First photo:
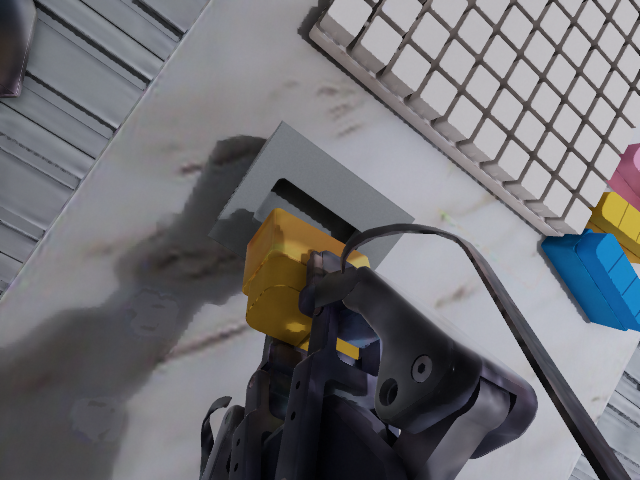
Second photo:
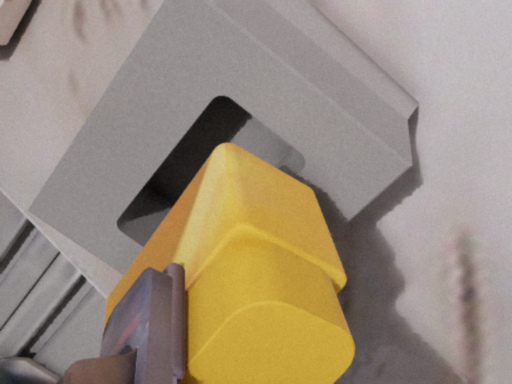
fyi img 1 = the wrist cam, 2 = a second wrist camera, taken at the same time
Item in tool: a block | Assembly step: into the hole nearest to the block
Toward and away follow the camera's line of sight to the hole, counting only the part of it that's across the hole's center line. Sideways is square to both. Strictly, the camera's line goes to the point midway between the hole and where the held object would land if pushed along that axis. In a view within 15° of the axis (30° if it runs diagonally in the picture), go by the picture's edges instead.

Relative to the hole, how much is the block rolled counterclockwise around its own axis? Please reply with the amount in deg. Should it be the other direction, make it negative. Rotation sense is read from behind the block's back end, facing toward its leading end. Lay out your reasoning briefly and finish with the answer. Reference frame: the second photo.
Across its leading end, its midline runs from (157, 227) to (253, 272)
Matched to the hole, that would run from (158, 225) to (252, 273)
So it's rolled about 2° counterclockwise
Answer: 2
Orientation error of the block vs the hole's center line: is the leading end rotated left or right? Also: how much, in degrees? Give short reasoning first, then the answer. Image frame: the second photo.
Leading end at (207, 250)
30 mm back along its center line: (215, 325)
If it were straight, that would be at (177, 325)
The difference has a component of 34.4 px right
At about 4.13 px/mm, that's 34.4 / 4.13 = 8.3 mm
Its back end leans asin(8.3 / 30) = 16° that way, so its leading end points left
Answer: left, 16°
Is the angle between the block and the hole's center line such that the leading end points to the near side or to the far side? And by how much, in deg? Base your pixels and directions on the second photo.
far side, 7°
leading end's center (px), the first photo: (309, 253)
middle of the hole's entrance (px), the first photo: (309, 228)
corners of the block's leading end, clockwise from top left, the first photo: (275, 205), (370, 258), (337, 294), (244, 248)
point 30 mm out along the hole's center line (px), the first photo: (310, 242)
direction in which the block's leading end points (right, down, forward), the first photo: [-0.07, -0.56, 0.83]
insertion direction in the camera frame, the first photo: [-0.06, -0.28, 0.96]
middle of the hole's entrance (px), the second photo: (204, 195)
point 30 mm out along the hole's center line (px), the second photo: (178, 251)
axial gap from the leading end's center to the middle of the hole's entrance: 27.0 mm
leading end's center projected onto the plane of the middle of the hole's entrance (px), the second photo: (227, 200)
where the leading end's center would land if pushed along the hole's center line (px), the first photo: (307, 240)
